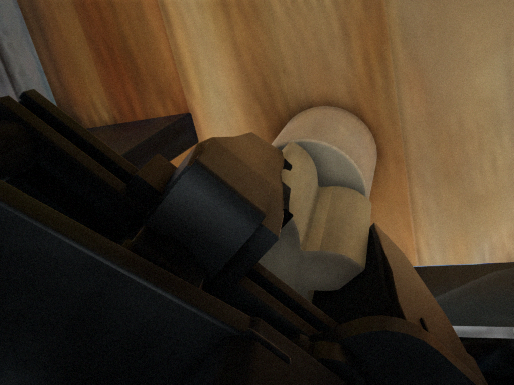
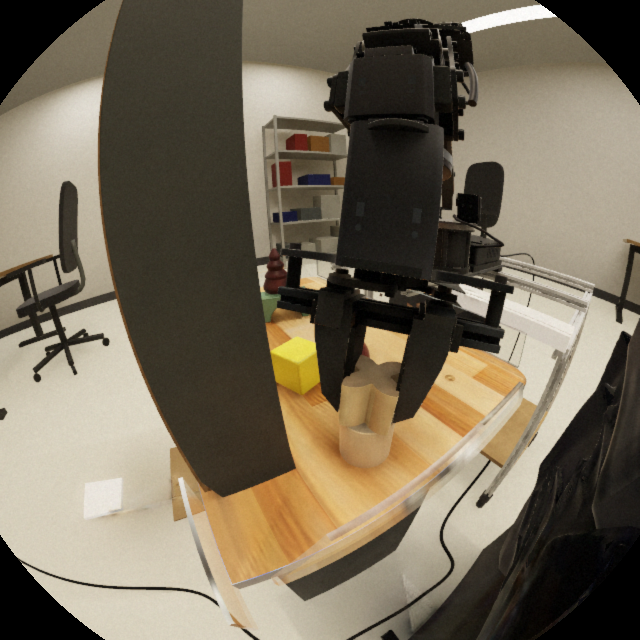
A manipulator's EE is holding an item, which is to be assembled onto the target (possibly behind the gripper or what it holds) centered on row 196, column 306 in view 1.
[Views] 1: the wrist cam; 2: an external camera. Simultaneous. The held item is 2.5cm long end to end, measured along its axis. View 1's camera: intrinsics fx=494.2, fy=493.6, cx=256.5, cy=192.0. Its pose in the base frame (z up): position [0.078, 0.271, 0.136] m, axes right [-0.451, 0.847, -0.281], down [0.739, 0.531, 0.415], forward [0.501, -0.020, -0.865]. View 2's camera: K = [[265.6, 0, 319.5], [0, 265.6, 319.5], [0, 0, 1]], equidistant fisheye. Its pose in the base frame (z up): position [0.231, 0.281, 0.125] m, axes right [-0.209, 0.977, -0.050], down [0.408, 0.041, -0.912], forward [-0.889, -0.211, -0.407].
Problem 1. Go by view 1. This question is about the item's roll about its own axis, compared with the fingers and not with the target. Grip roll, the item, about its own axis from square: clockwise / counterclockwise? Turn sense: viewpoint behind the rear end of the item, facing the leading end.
Counterclockwise

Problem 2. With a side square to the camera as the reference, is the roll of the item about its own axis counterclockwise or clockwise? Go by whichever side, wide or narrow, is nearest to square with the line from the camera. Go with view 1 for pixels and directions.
Clockwise

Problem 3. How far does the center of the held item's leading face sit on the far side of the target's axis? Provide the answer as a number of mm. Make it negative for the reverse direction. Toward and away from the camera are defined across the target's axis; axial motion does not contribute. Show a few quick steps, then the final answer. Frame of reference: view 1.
View 1: leading end at (300, 205), target at (306, 196)
View 2: leading end at (367, 412), target at (368, 412)
Let g be the gap along the axis, d the offset away from view 1's camera, and s the offset to the right in view 1
s ≈ -0.4 mm
In view 1 it looks 2.5 mm out along the axis: 0.46 g + 0.89 d = 2.5
In view 2 it looks -0.1 mm out along the axis: 0.72 g - 0.69 d + 0.09 s = -0.1
Solving: g = 1.7 mm, d = 1.9 mm
Answer: 1.9

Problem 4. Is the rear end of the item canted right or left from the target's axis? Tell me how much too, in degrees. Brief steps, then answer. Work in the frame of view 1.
Leading end at (300, 205)
20 mm back along its center line: (285, 254)
If it were straight, that would be at (280, 247)
The difference has a component of 6.8 px right
At about 4.91 px/mm, that's 6.8 / 4.91 = 1.4 mm
Its rear end leans asin(1.4 / 20) = 4° that way, so its leading end points left
Answer: Right, 4°

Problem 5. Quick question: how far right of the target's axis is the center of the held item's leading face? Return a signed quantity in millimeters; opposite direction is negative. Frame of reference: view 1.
-0.4

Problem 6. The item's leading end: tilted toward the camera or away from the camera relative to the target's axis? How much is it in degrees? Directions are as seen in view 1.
Toward, 3°

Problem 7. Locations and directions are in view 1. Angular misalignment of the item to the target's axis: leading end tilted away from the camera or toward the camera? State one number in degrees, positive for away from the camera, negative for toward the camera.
-3
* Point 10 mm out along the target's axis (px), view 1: (298, 215)
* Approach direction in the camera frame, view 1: [0.28, -0.42, 0.87]
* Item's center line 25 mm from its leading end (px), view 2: (374, 374)
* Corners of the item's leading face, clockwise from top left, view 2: (350, 391), (394, 401), (387, 436), (337, 424)
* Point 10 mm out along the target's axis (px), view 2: (369, 398)
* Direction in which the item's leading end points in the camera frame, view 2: [-0.02, 0.89, 0.46]
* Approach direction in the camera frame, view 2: [0.05, 0.91, 0.41]
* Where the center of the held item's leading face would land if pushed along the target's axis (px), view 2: (367, 415)
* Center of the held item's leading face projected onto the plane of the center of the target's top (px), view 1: (302, 201)

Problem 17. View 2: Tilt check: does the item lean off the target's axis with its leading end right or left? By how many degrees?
Left, 4°

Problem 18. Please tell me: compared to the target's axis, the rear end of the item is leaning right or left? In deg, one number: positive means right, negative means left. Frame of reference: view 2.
4

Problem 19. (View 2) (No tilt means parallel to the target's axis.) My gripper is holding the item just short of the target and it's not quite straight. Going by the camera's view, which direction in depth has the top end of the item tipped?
Toward the camera

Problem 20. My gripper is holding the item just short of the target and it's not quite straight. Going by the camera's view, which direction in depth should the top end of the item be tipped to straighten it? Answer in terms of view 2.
Away from the camera
